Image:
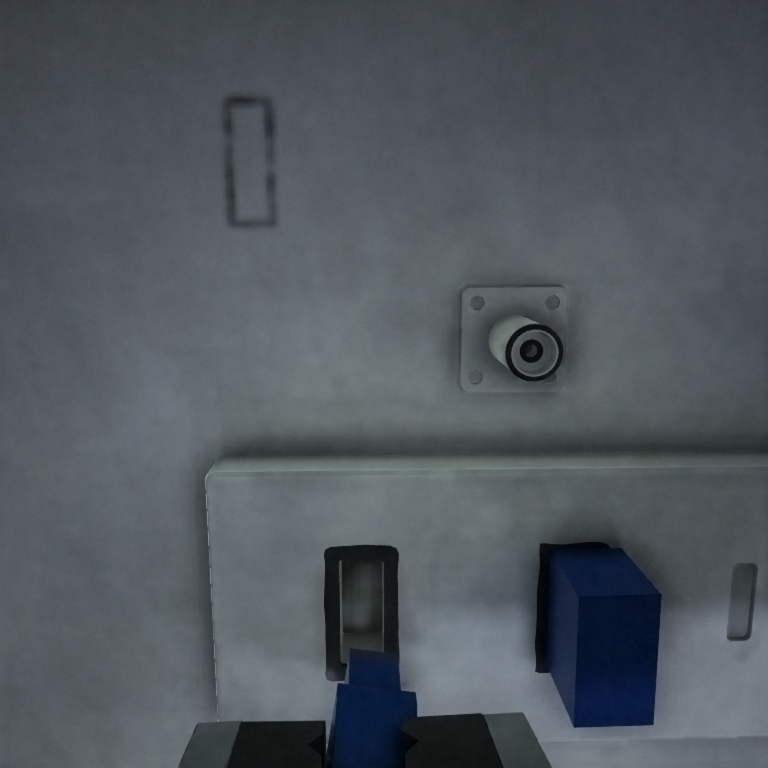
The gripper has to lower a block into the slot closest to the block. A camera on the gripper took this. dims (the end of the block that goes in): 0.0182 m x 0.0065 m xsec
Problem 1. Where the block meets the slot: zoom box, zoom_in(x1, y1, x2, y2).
zoom_in(160, 448, 480, 768)
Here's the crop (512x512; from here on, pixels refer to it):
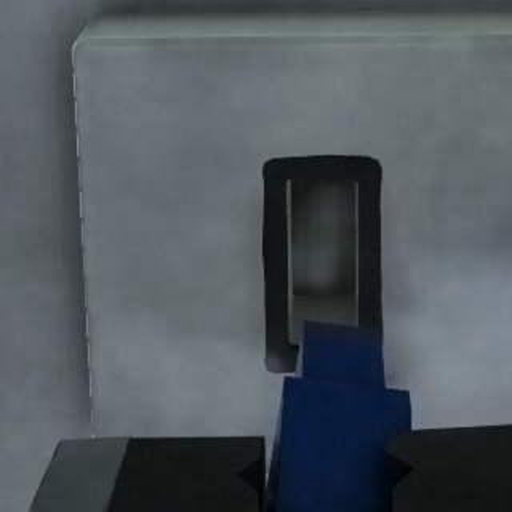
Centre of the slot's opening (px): (322, 265)
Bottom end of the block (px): (326, 420)
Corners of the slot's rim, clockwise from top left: (285, 178), (358, 177), (358, 349), (288, 350)
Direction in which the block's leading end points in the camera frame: [-0.03, -0.21, 0.98]
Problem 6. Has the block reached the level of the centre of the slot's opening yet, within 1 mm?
No
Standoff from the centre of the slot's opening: 22.6 mm
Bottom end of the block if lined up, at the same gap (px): (320, 401)
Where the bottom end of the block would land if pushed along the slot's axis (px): (327, 281)
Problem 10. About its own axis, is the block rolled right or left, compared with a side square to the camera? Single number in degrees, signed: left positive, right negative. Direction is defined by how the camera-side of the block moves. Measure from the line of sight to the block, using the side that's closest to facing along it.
-9
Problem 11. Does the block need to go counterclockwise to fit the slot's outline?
Yes
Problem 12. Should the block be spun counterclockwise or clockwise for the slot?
Counterclockwise
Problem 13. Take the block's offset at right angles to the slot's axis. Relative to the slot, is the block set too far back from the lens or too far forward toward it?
Too far back from the lens, 1.8 mm.
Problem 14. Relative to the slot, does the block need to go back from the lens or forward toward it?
Forward toward the lens, 1.8 mm.
